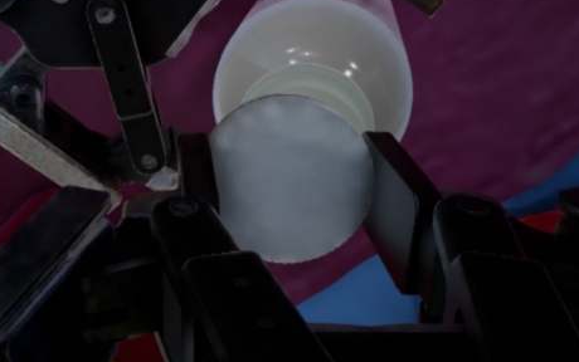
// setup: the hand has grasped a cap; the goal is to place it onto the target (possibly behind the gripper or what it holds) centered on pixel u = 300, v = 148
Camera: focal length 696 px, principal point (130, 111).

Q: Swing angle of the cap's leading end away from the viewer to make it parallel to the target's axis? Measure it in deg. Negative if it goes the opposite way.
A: -7
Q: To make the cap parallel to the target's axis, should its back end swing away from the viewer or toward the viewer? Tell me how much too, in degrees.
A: 7 deg away
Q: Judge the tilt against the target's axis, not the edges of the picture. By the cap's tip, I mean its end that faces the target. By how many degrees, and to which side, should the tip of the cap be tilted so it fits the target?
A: 11° to the right
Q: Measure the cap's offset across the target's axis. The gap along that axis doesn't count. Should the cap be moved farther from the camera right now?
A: Yes
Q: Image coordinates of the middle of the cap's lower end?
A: (281, 171)
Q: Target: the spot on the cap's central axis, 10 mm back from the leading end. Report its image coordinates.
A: (287, 184)
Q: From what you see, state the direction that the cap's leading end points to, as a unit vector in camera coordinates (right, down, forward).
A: [0.06, -0.21, 0.97]
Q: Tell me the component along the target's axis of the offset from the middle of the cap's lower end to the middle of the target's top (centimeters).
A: 2.35
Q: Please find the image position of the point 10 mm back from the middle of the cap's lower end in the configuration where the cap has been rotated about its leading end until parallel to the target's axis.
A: (278, 188)
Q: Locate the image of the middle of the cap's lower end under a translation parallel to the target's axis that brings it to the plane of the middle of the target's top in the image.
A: (287, 138)
